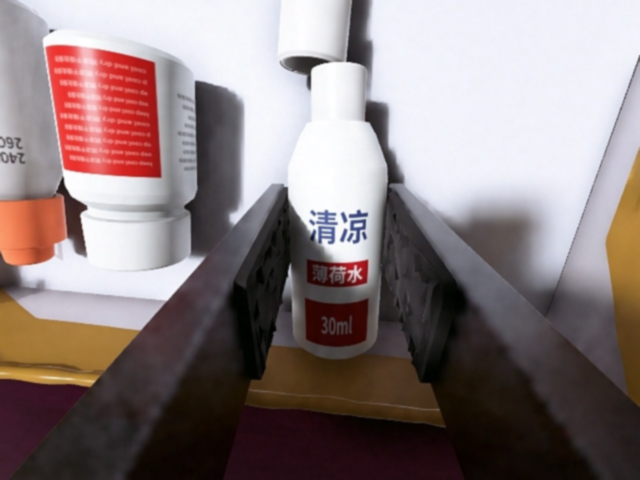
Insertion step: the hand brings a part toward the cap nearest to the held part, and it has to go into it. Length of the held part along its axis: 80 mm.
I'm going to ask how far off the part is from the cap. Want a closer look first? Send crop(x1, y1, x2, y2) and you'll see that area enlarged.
crop(210, 0, 480, 270)
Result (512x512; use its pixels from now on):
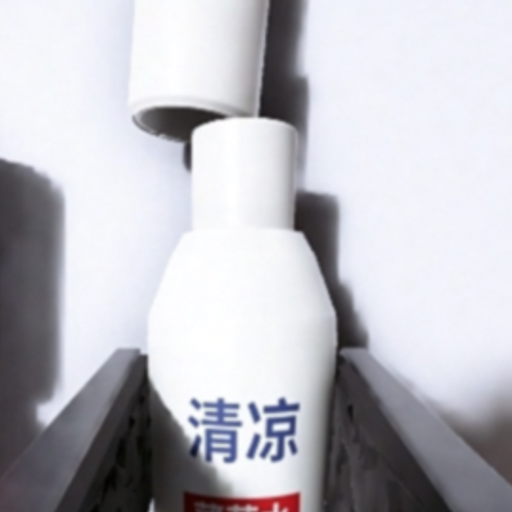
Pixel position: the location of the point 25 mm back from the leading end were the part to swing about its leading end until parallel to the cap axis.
(224, 320)
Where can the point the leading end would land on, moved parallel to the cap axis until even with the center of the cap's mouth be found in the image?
(245, 121)
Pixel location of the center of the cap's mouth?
(192, 127)
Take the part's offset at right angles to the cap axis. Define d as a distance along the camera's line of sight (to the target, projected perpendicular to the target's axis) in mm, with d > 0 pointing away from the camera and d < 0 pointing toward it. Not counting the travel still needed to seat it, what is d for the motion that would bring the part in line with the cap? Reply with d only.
5.0
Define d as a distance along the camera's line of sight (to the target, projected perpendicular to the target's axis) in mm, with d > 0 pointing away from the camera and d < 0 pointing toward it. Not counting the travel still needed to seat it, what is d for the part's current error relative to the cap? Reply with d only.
-5.0
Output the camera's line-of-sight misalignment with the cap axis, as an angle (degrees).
75
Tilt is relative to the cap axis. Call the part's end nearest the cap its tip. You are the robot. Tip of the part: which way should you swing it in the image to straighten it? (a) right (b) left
a
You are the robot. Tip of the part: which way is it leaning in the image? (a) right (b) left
b
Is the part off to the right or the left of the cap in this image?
The right
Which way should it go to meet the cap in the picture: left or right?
Left
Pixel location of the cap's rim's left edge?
(141, 121)
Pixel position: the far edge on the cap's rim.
(193, 141)
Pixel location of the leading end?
(244, 132)
